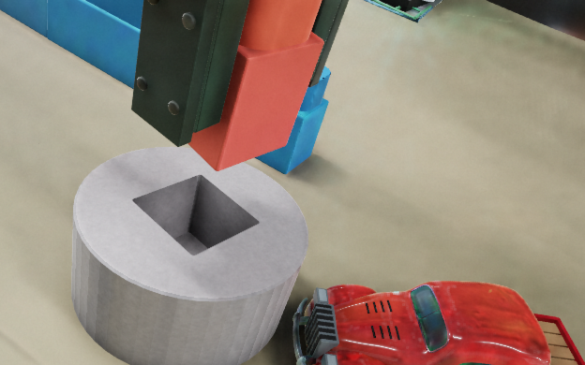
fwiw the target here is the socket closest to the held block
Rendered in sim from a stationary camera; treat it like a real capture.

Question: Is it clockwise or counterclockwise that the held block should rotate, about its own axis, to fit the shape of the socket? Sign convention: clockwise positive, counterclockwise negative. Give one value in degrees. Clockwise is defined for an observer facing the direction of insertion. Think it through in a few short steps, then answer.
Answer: Across its bottom, its midline runs from (192, 102) to (253, 158)
Matched to the socket, that would run from (191, 102) to (255, 157)
So it's rolled about 2° clockwise
=> -2
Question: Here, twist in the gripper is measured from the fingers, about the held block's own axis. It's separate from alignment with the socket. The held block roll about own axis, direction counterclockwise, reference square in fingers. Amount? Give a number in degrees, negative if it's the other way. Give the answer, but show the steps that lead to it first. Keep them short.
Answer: Across its bottom, its midline runs from (192, 102) to (253, 158)
Square in the fingers, that would run from (188, 103) to (257, 156)
So it's rolled about 7° clockwise
=> -7
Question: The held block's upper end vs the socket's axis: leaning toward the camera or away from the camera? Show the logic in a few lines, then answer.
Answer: Bottom at (222, 129)
30 mm back along its center line: (244, 47)
If it were straight, that would be at (241, 42)
The difference has a component of 3.7 px toward the camera
At about 1.3 px/mm, that's 3.7 / 1.3 = 2.8 mm
Its upper end leans asin(2.8 / 30) = 5° that way, so its bottom points away from the camera
=> toward
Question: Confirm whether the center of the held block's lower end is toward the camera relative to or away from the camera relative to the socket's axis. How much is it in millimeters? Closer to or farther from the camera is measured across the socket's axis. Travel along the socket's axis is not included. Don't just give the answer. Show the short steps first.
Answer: Bottom at (222, 129), socket at (197, 211)
Gap along the axis ≈ 36.4 mm
Pushed straight in, it lands at (203, 213)
Its miss has a component of 0.5 px toward the camera
Scale that way ≈ 1.69 px/mm
Offset = 0.5 / 1.69 = 0.3 mm
=> 0.3 mm toward
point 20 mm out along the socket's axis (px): (206, 167)
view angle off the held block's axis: 55°
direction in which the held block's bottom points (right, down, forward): [-0.27, 0.68, 0.68]
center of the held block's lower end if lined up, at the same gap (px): (214, 127)
